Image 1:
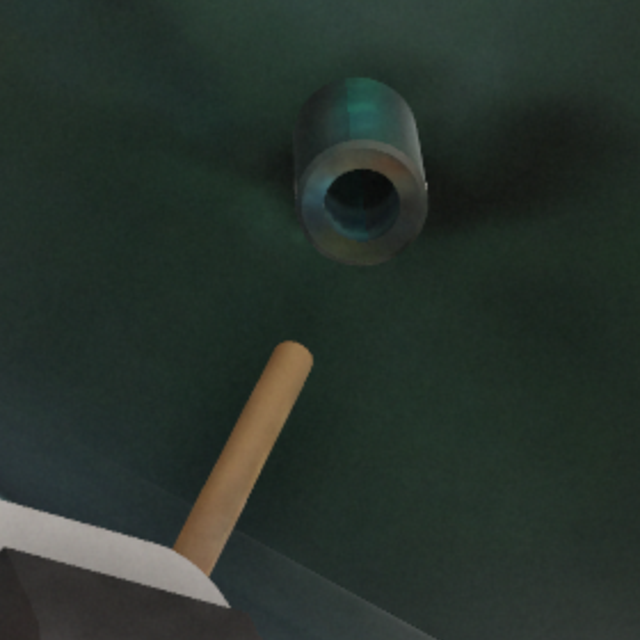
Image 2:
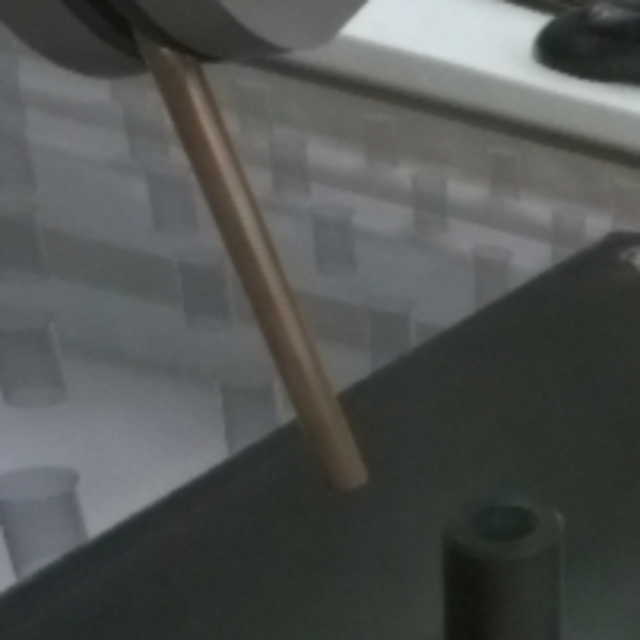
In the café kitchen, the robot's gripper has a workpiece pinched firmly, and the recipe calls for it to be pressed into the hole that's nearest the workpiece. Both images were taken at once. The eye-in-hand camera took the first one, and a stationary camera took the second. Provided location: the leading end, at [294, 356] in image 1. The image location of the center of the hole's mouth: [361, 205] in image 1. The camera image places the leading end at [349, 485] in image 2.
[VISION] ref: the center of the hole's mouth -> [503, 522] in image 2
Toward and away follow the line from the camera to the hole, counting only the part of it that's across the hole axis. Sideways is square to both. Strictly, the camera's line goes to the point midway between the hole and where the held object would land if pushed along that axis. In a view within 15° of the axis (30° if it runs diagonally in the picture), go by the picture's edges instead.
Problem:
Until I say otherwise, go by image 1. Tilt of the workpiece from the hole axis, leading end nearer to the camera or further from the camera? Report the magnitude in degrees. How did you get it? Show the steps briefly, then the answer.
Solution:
Leading end at [294, 356]
10 mm back along its center line: [244, 455]
If it were straight, that would be at [295, 420]
The difference has a component of 36.5 px further from the camera
At about 16.12 px/mm, that's 36.5 / 16.12 = 2.3 mm
Its back end leans asin(2.3 / 10) = 13° that way, so its leading end points nearer to the camera
So: nearer, 13°
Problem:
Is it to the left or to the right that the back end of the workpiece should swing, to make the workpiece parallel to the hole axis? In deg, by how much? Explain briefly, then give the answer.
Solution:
Leading end at [294, 356]
10 mm back along its center line: [244, 455]
If it were straight, that would be at [295, 420]
The difference has a component of 53.7 px to the left
At about 17.51 px/mm, that's 53.7 / 17.51 = 3.1 mm
Its back end leans asin(3.1 / 10) = 18° that way, so its leading end points to the right
So: right, 18°
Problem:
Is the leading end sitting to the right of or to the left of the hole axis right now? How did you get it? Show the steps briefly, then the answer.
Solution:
Leading end at [294, 356], hole at [361, 205]
Gap along the axis ≈ 1.6 mm
Pushed straight in, it lands at [293, 346]
Its miss has a component of 75.8 px to the left
Scale that way ≈ 16.59 px/mm
Offset = 75.8 / 16.59 = 4.6 mm
So: left
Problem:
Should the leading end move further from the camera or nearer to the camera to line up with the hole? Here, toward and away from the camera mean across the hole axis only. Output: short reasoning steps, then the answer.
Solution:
Image 1: leading end at [294, 356], hole at [361, 205]
Image 2: leading end at [349, 485], hole at [503, 522]
Let g be the gap along the axis, d the offset away from image 1's camera, and s the offset to the right in image 1
s ≈ -4.6 mm
In image 1 it looks 8.6 mm out along the axis: 0.32 g + 0.95 d + 0.04 s = 8.6
In image 2 it looks 3.0 mm out along the axis: 0.82 g - 0.1 d - 0.56 s = 3.0
Solving: g = 1.6 mm, d = 8.7 mm
So: nearer
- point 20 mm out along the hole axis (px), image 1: [373, 324]
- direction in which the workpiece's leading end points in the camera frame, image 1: [0.27, -0.54, 0.79]
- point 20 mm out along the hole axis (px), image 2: [502, 265]
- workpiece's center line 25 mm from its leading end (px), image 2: [194, 110]
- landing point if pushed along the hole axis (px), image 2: [351, 504]
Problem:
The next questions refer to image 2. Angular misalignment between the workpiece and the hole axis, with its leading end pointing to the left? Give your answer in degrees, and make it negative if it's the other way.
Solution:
-15
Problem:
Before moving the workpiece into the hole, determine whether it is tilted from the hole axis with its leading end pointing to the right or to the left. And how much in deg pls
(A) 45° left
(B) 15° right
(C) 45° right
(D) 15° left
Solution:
B
